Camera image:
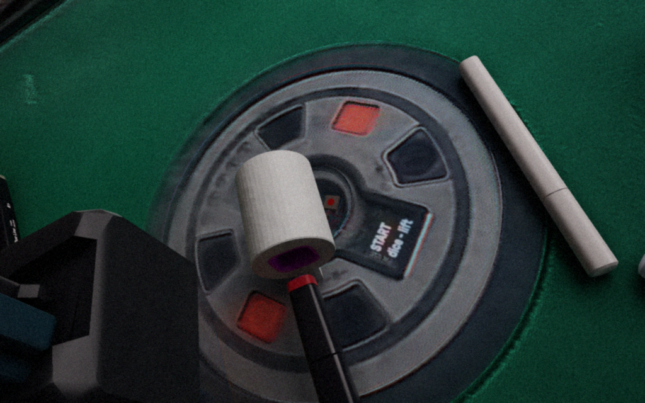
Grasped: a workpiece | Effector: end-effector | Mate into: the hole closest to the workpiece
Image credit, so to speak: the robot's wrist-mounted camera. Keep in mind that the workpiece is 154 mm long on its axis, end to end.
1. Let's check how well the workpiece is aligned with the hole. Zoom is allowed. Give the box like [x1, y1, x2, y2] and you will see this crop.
[200, 160, 410, 370]
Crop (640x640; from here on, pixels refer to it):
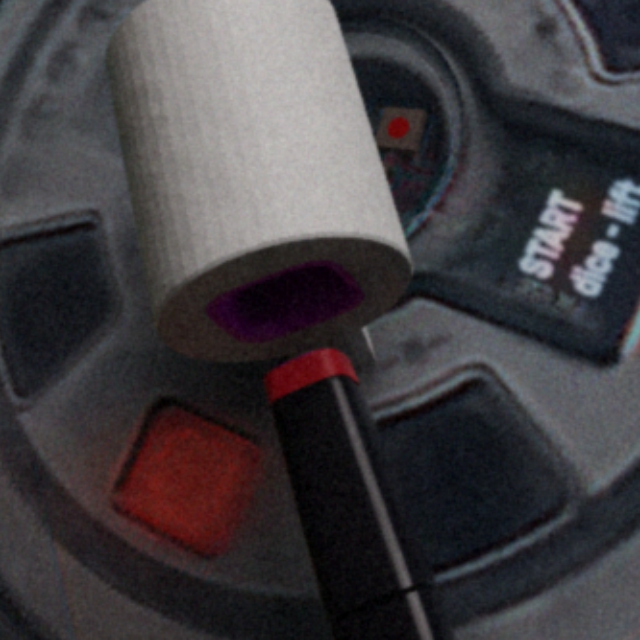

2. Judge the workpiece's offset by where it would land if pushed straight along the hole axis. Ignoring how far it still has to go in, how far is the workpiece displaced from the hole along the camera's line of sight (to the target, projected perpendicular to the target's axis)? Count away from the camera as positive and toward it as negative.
+8.5 mm

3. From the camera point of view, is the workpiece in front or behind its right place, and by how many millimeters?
Behind, 8.5 mm

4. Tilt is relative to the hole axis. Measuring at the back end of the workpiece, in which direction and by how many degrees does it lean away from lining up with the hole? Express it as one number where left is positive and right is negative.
-4°

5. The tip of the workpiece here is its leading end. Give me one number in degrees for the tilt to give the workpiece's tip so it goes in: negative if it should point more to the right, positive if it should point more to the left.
-4°

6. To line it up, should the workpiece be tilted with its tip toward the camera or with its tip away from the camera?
Tilt it 4° with its tip away from the camera.

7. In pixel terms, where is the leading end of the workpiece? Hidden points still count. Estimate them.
(305, 365)

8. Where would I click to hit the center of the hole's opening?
(286, 303)

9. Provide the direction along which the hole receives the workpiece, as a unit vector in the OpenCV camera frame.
[-0.25, -0.82, 0.52]

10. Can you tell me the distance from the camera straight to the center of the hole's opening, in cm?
20.3 cm

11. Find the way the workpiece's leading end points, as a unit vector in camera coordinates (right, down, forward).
[-0.32, -0.83, 0.45]

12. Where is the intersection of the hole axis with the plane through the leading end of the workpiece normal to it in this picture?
(297, 344)

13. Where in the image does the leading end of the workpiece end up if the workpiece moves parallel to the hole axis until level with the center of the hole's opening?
(295, 325)
